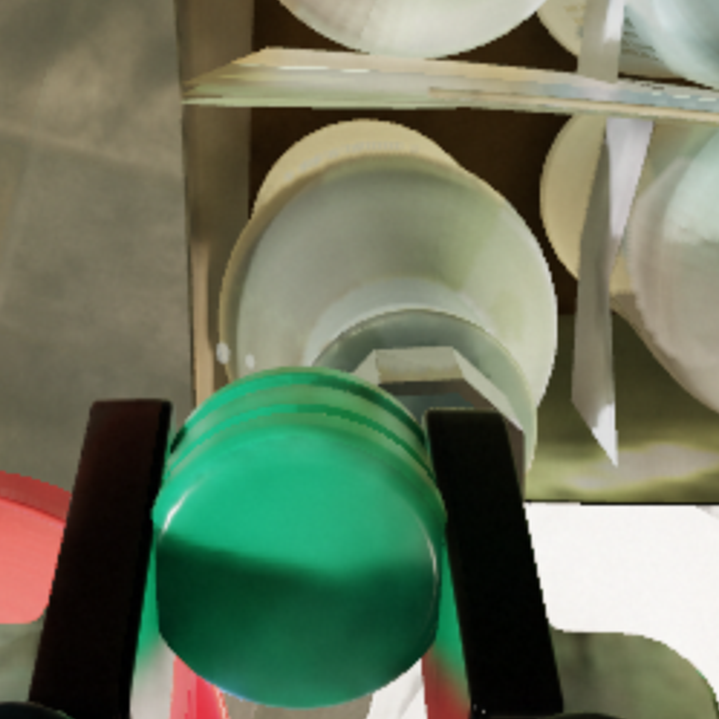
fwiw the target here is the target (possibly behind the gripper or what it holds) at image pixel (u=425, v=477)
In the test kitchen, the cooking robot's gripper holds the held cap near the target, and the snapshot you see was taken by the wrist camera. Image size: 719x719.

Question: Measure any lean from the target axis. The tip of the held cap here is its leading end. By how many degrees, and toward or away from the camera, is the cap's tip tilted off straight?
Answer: 3 degrees, toward the camera.
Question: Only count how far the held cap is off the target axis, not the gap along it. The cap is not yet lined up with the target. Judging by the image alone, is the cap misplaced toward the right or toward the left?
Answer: Toward the left
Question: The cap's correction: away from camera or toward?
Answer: Away from the camera.
